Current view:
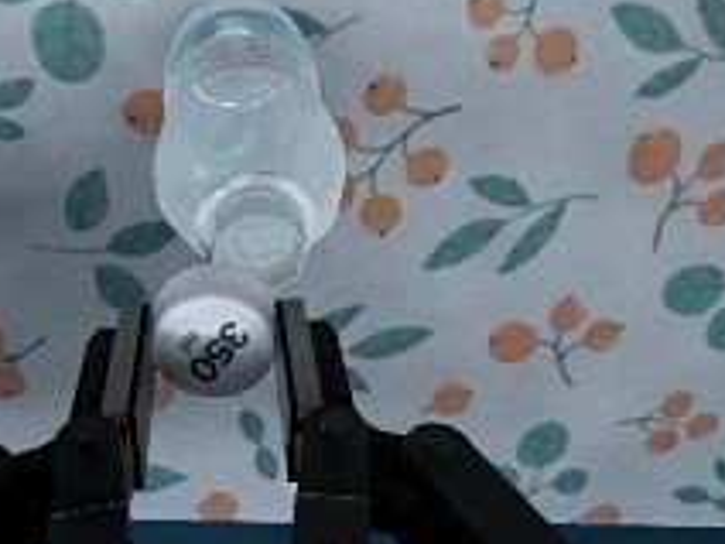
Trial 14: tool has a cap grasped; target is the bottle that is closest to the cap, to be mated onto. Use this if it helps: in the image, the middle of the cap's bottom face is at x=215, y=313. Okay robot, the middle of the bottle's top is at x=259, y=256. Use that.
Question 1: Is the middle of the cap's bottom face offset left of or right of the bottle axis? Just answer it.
left
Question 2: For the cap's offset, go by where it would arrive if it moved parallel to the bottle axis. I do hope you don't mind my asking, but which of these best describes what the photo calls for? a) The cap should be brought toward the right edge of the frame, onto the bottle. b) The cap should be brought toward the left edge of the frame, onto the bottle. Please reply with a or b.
a
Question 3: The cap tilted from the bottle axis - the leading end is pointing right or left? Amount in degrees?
right, 3.3°
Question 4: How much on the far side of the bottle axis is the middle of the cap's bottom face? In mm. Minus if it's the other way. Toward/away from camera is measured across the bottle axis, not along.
11.2
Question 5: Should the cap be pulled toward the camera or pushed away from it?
pulled
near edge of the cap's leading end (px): x=211, y=262
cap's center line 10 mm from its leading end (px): x=213, y=339
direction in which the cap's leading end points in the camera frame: [-0.01, -0.46, 0.89]
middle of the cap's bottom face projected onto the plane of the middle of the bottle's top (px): x=215, y=296
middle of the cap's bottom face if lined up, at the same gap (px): x=261, y=272
